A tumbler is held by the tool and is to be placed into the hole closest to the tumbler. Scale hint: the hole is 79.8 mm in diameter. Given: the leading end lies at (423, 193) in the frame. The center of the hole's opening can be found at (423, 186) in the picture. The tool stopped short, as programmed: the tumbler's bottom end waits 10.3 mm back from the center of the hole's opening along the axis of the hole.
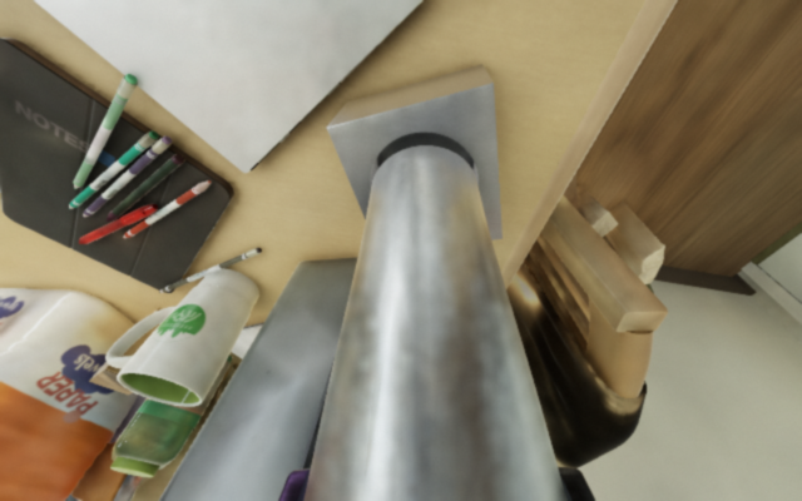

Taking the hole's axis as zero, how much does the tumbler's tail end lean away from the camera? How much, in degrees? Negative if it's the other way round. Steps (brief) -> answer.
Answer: If it were straight, the tumbler would be seen about 31° from end-on
It's seen about 36° from end-on
Its tail end leans 36 - 31 = 5° away from the camera, so its leading end points toward the camera
Answer: 5
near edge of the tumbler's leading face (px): (427, 144)
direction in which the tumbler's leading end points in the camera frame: [0.04, -0.73, 0.68]
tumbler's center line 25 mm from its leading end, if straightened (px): (422, 213)
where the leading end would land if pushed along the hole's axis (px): (424, 186)
